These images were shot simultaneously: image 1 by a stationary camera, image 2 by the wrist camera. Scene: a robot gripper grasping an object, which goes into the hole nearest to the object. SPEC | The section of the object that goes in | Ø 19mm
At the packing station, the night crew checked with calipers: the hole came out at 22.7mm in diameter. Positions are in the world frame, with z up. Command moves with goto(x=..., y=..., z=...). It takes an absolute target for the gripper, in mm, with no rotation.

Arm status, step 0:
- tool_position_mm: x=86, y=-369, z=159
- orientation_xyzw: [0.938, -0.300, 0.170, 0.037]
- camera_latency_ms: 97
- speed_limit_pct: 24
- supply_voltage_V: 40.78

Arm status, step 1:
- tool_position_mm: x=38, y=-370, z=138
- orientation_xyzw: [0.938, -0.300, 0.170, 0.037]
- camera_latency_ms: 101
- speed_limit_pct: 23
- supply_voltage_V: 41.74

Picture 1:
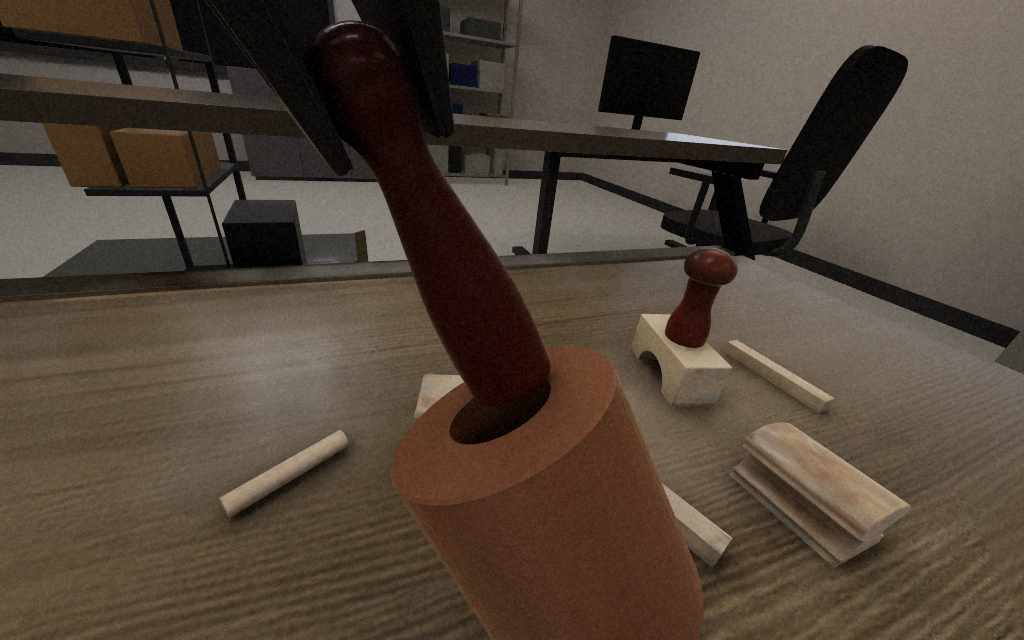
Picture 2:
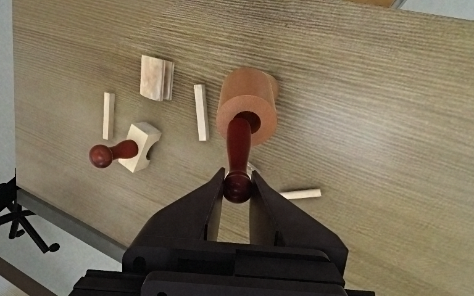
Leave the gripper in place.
goto(x=38, y=-370, z=138)
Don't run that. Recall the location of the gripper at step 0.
x=86, y=-369, z=159
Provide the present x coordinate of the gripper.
38
